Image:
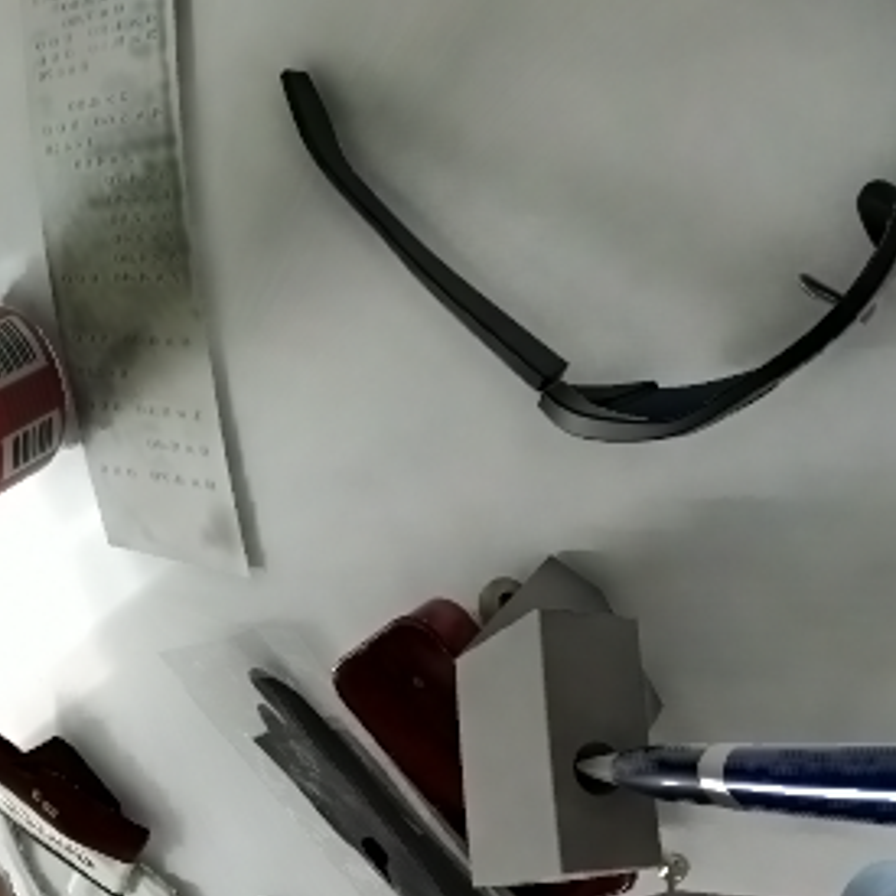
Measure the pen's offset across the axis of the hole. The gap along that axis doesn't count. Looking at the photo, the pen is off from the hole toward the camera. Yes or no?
Yes
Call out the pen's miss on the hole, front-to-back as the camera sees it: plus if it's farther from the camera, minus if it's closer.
-5 mm
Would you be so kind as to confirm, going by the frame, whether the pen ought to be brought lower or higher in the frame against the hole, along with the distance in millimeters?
Lower, 2 mm
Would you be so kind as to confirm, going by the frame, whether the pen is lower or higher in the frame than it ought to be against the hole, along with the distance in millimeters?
Higher, 2 mm
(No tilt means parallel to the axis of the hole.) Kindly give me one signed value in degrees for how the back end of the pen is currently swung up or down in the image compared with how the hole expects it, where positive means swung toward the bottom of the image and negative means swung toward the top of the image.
+11°
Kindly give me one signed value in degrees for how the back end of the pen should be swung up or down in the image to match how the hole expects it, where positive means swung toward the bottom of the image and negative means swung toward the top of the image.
-11°
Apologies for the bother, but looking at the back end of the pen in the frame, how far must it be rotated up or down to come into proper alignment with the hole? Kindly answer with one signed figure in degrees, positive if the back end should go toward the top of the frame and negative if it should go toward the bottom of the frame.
+11°
